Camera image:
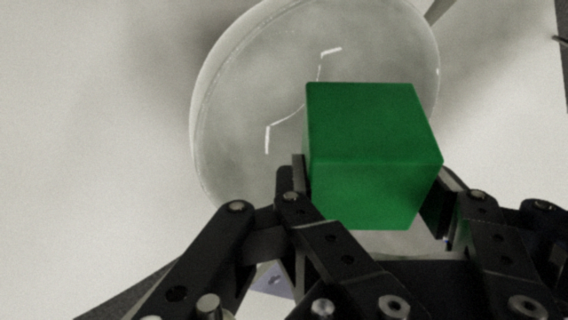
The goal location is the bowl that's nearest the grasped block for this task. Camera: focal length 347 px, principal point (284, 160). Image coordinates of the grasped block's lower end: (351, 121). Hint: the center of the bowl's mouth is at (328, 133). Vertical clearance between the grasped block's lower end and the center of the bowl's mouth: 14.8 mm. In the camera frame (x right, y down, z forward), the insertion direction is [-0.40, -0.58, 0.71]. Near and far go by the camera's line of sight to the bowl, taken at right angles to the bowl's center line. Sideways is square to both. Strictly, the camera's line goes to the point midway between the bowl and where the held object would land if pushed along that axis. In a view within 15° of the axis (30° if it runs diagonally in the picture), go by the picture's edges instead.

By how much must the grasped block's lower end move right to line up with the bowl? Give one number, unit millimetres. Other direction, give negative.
-13.0
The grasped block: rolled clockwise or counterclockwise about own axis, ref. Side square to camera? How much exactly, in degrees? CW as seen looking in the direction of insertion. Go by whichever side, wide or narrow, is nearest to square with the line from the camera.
Clockwise, 16°
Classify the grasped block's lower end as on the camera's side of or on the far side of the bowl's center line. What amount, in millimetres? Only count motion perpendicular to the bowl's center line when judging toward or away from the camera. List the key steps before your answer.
Leading end at (351, 121), bowl at (328, 133)
Gap along the axis ≈ 14.8 mm
Pushed straight in, it lands at (337, 107)
Its miss has a component of 12.4 px towards the camera
Scale that way ≈ 1.27 px/mm
Offset = 12.4 / 1.27 = 9.8 mm
Answer: Camera's side, 9.8 mm
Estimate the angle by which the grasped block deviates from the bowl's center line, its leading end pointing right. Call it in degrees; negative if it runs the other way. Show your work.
Leading end at (351, 121)
30 mm back along its center line: (359, 165)
If it were straight, that would be at (386, 154)
The difference has a component of 26.8 px left
At about 2.24 px/mm, that's 26.8 / 2.24 = 12.0 mm
Its back end leans asin(12.0 / 30) = 24° that way, so its leading end points right
Answer: +24
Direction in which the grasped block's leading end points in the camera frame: [0.01, -0.74, 0.67]
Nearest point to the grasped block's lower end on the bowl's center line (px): (342, 147)
